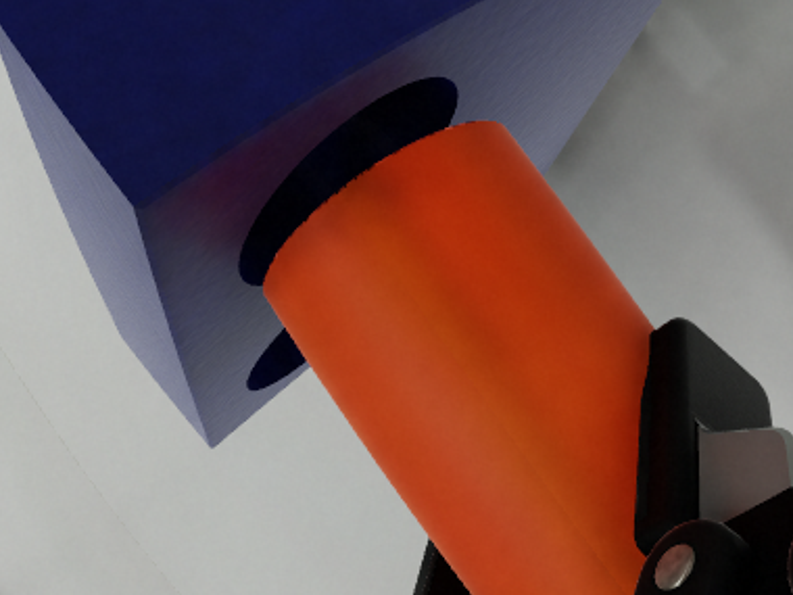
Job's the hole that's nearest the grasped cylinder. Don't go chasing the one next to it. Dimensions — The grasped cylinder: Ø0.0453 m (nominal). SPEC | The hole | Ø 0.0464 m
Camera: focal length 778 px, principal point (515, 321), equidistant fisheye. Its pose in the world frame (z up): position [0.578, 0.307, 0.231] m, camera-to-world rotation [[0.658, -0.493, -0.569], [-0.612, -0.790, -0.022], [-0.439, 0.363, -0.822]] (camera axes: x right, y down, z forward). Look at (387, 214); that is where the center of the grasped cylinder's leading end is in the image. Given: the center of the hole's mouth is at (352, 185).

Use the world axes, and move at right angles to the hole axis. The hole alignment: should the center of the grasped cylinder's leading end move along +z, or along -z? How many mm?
-z, 2.2 mm

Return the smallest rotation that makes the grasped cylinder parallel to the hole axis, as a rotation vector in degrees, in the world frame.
[6, 1, 5]

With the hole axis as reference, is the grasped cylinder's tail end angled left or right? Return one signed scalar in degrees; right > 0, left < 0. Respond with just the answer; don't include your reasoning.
-8

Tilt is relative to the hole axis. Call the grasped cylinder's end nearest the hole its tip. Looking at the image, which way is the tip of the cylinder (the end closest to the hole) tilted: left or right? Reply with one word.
right

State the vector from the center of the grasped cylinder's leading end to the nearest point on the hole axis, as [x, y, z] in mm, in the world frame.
[-2.7, -0.3, -2.2]

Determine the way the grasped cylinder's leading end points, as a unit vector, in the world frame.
[-0.03, 0.99, -0.10]

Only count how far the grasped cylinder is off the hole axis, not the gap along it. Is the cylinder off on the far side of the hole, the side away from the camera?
No

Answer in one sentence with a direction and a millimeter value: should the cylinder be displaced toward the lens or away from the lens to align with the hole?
It should be displaced 3.4 mm away from the lens.

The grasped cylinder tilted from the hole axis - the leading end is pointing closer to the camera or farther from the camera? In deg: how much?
Farther, 2°

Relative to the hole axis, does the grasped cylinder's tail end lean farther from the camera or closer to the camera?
Closer

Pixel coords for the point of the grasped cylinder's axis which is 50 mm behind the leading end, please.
(576, 481)

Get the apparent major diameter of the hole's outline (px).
289 px

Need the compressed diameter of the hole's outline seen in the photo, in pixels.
91 px

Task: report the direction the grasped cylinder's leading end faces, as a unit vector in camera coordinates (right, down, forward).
[-0.58, -0.81, 0.08]

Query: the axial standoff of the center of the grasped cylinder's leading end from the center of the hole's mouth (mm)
8.5 mm

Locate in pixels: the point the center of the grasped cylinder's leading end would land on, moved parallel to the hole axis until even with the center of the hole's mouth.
(351, 176)

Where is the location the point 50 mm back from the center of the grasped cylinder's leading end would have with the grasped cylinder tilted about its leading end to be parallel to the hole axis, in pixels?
(611, 451)
